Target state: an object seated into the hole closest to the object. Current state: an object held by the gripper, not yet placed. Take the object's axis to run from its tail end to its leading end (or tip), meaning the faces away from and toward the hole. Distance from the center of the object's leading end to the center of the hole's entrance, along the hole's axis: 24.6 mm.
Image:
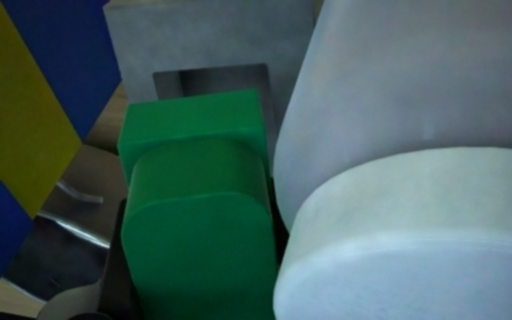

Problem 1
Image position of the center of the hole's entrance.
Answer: x=227, y=167
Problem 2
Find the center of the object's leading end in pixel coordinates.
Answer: x=211, y=203
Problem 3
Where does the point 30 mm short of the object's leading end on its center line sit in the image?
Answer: x=213, y=284
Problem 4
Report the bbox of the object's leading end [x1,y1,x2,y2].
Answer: [126, 87, 279, 296]
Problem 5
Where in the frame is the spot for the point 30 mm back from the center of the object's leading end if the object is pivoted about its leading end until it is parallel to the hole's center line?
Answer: x=184, y=282
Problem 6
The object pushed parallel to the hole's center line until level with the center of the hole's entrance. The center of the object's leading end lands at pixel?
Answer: x=227, y=156
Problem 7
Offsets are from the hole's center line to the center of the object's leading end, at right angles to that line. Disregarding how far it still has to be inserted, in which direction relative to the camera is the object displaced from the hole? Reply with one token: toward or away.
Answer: toward
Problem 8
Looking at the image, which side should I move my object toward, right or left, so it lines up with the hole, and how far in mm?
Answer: Right, 1 mm
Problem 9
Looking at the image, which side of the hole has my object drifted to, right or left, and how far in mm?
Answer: Left, 1 mm
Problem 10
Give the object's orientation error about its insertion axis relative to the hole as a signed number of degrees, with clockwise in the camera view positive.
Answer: 2°
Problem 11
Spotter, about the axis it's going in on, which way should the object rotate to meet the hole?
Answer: Counterclockwise
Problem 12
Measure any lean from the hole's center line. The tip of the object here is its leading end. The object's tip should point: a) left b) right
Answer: b
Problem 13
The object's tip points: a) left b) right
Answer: a
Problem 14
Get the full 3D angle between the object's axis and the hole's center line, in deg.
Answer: 12 degrees
